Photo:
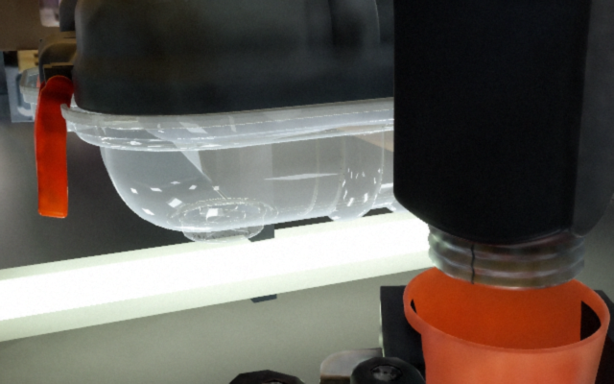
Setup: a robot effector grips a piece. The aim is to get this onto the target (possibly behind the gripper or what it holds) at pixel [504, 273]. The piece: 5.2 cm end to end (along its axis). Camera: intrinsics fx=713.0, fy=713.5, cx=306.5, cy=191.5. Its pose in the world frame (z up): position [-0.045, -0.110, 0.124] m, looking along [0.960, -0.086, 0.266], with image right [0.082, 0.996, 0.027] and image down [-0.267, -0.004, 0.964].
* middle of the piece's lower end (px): [503, 297]
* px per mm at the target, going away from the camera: 1.8
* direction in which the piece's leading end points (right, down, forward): [-0.03, -0.95, -0.30]
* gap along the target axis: 4.0 mm
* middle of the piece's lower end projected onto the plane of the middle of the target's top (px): [504, 279]
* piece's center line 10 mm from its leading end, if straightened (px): [501, 342]
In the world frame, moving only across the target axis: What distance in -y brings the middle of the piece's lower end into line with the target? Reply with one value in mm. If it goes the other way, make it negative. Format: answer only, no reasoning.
-0.6
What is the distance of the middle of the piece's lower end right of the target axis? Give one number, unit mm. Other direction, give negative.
0.0
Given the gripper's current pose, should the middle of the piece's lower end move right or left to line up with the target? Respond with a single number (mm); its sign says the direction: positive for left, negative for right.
0.0
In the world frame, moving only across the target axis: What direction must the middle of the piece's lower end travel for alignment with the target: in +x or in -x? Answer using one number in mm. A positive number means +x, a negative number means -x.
3.1
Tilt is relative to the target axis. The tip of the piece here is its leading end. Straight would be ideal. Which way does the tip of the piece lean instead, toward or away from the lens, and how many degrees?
Toward the lens, 2°
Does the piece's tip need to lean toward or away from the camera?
It needs to lean away from the camera.
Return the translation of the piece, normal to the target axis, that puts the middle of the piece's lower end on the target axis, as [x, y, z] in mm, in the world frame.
[3.1, 0.6, 0.0]
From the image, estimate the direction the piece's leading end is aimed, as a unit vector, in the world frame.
[-0.04, 0.00, -1.00]
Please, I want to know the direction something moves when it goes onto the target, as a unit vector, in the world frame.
[0.00, 0.00, -1.00]
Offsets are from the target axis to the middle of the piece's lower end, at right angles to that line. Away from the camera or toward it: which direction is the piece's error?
Toward the camera.
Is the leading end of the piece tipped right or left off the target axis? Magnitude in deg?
right, 1°
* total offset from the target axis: 3.1 mm
